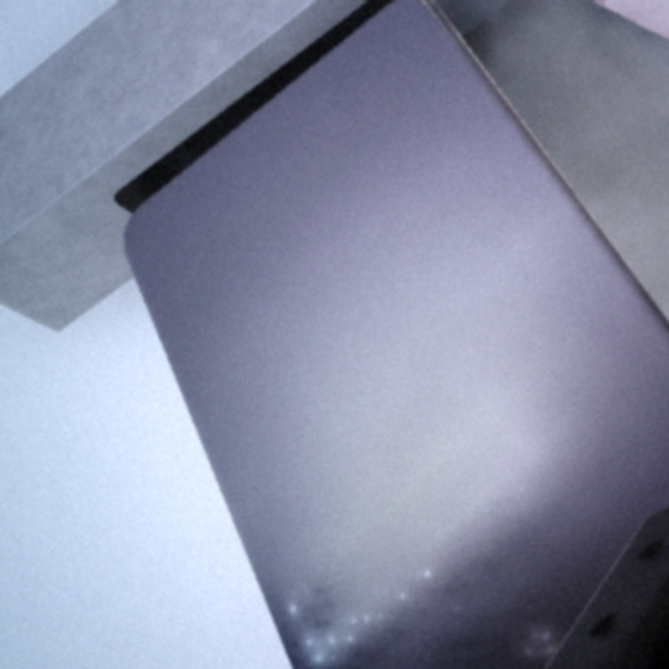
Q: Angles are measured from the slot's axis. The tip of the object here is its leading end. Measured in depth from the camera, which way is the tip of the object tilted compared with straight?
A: Toward the camera
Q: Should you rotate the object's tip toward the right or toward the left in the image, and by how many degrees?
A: Toward the right, 8°
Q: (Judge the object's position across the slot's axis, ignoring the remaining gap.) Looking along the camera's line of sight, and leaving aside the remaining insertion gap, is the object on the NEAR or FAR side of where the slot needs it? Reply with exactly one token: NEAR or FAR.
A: NEAR
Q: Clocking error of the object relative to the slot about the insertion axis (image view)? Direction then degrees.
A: CW 2 deg
